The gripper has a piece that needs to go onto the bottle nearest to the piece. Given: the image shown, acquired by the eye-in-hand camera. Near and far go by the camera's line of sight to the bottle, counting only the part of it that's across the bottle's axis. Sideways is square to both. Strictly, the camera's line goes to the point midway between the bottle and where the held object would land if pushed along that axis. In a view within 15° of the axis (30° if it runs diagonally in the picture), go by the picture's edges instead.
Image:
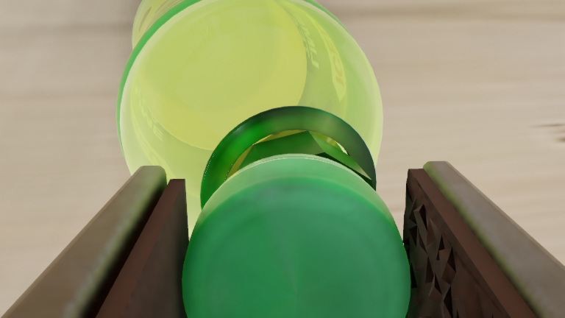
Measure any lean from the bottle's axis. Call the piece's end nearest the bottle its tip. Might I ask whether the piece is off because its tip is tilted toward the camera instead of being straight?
No
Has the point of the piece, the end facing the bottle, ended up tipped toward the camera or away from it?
Away from it
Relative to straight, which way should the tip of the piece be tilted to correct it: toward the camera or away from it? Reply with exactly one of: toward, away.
toward
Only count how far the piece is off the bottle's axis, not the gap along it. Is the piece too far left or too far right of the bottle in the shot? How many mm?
Left, 3 mm
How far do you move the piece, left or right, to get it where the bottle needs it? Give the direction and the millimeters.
3 mm right
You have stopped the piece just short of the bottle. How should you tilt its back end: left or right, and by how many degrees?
Right, 8°
